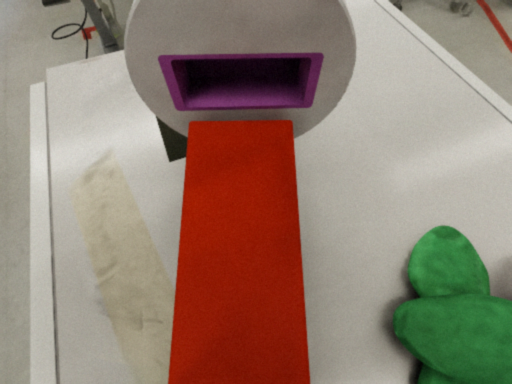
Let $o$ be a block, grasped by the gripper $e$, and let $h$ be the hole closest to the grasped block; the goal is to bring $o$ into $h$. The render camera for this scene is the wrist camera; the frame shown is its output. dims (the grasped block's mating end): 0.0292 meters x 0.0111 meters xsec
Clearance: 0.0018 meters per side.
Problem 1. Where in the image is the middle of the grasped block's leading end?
(241, 129)

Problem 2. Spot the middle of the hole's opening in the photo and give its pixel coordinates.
(242, 84)

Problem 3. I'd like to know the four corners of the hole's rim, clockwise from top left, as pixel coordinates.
(169, 59), (312, 56), (302, 104), (184, 107)

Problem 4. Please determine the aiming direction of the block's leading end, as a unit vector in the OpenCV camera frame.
[-0.01, -0.94, 0.33]

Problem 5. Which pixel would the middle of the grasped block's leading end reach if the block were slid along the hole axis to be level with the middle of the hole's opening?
(241, 124)

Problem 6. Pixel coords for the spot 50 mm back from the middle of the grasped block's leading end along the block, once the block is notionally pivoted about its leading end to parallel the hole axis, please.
(244, 313)

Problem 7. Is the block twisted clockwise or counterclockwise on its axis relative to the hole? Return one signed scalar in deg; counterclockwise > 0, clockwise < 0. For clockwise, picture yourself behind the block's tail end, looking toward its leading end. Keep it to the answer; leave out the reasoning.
+1

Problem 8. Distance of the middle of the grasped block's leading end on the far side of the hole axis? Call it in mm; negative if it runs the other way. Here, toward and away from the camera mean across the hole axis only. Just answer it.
+14.7

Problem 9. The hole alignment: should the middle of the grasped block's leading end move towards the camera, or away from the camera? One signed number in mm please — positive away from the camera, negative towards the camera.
-14.7

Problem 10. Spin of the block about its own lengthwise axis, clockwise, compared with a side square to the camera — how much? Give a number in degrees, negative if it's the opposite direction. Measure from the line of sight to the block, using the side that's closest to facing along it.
-3

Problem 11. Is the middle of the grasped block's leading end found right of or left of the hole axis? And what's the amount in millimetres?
Left, 0.5 mm

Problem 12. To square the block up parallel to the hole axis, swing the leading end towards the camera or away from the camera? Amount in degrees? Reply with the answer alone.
Away, 9 degrees

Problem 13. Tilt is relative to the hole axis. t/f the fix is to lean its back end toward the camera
true
